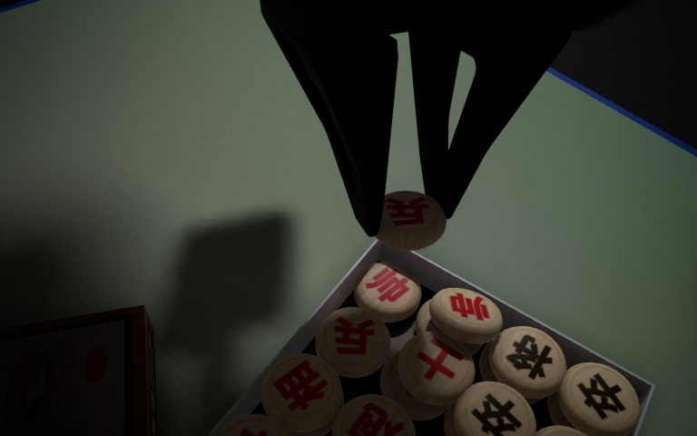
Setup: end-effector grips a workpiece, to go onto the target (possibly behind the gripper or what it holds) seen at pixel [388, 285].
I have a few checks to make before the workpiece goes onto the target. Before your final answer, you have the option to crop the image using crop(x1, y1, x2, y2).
crop(320, 180, 490, 350)
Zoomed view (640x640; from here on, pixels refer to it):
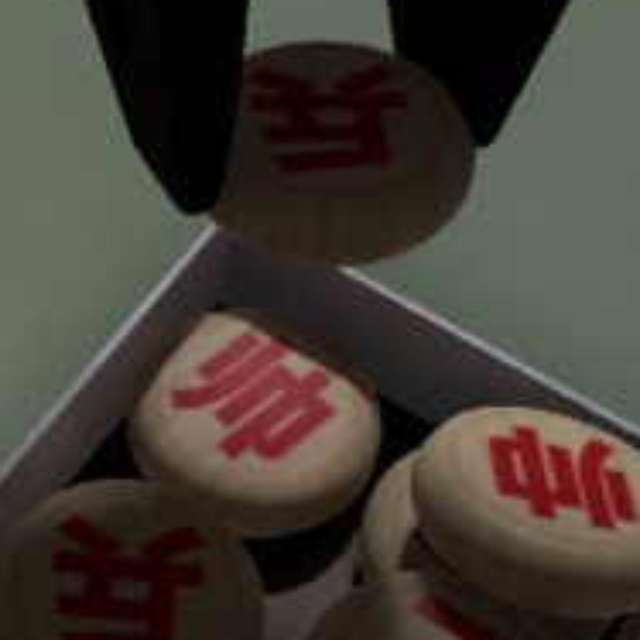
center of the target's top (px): (257, 398)
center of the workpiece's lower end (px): (324, 183)
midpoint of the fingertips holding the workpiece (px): (312, 150)
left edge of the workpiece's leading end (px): (189, 166)
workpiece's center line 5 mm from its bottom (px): (327, 142)
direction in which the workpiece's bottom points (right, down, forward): [0.00, 0.76, 0.65]
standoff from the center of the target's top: 35 mm
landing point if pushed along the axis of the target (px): (281, 398)

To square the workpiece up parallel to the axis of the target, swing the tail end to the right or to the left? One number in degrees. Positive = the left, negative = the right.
-4.9

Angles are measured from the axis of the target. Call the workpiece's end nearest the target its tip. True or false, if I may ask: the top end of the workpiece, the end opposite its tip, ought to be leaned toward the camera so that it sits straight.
True

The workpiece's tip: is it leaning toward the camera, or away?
toward

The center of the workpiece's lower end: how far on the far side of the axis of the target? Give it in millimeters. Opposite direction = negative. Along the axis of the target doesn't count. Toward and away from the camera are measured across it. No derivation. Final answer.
1
